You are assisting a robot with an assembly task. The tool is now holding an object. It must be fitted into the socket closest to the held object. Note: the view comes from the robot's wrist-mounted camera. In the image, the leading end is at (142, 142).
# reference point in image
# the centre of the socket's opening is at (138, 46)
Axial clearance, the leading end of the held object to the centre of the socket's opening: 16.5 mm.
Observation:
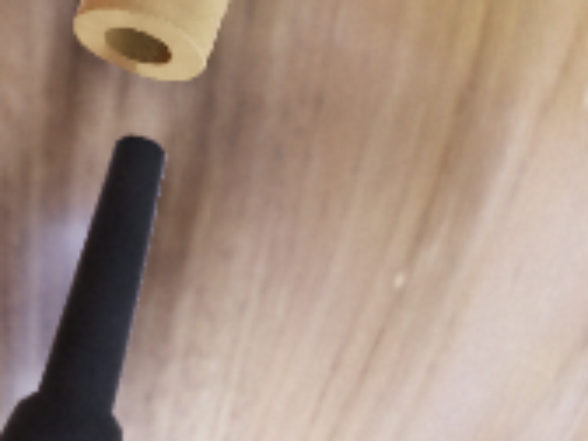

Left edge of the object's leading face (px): (116, 135)
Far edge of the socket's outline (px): (133, 60)
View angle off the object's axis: 70 deg
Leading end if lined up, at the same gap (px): (102, 139)
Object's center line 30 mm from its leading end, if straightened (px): (64, 347)
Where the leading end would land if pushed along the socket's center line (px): (178, 47)

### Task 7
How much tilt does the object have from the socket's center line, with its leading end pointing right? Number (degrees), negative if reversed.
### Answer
-6

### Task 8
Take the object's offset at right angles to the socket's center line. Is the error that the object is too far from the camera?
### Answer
No

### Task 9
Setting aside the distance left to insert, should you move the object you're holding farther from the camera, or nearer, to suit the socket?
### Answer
Farther
